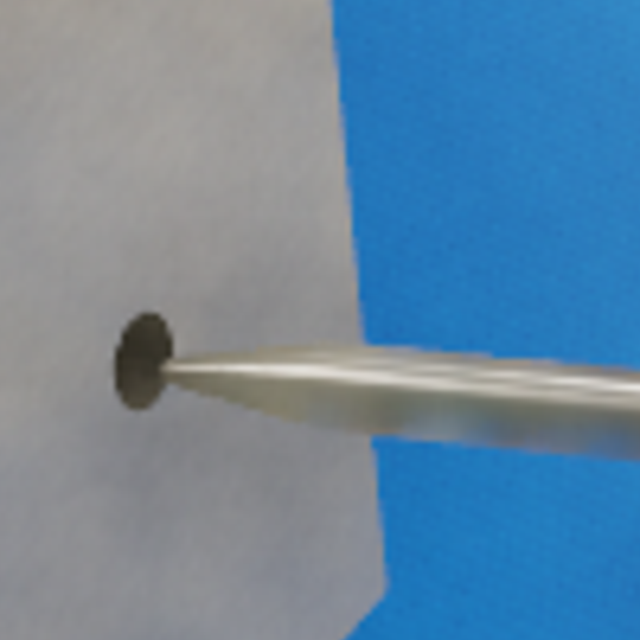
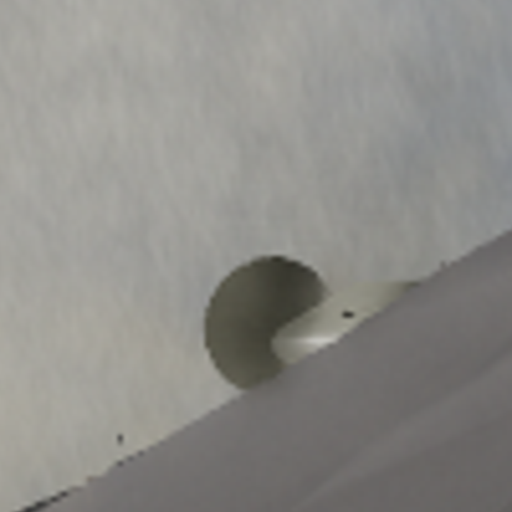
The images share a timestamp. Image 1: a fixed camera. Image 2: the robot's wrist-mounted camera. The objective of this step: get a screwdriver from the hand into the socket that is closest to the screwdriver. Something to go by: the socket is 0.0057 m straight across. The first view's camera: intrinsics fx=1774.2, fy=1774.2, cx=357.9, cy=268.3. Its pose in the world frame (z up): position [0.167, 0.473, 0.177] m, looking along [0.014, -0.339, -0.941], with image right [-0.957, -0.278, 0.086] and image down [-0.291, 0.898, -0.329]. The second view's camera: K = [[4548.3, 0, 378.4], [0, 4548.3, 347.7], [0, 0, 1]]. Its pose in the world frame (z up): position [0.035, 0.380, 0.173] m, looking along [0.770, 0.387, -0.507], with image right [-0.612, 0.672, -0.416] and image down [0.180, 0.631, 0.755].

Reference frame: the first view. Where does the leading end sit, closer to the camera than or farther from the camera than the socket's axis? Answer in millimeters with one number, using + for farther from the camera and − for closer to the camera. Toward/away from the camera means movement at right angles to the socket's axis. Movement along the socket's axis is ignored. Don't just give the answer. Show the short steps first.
The first view: leading end at [167, 370], socket at [144, 361]
The second view: leading end at [288, 343], socket at [270, 325]
Let g be the gap along the axis, d the offset away from the first view's camera, and s the offset downward in the first view
s ≈ 0.3 mm
In the first view it looks 1.4 mm out along the axis: 0.83 g + 0.56 d = 1.4
In the second view it looks 0.2 mm across the axis (down is positive): -0.99 d - 0.15 s = 0.2
Solving: g = 1.9 mm, d = -0.2 mm
Answer: -0.2
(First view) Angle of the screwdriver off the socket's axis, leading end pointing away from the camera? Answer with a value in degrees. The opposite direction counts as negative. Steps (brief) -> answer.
If it were straight, the screwdriver would be seen about 57° from end-on
It's seen about 68° from end-on
Its rear end leans 68 - 57 = 11° farther from the camera, so its leading end points closer to the camera
Answer: -11
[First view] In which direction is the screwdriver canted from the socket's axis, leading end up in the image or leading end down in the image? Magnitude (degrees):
Down, 2 deg
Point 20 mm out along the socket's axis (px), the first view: [468, 408]
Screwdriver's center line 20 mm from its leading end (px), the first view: [522, 406]
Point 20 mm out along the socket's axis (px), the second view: [442, 436]
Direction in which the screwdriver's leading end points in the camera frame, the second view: [-0.37, -0.01, 0.93]
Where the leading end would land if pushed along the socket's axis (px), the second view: [274, 334]
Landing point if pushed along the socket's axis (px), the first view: [140, 366]
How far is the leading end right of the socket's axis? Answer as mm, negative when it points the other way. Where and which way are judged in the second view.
0.2
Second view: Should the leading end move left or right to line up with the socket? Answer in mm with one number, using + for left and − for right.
0.2
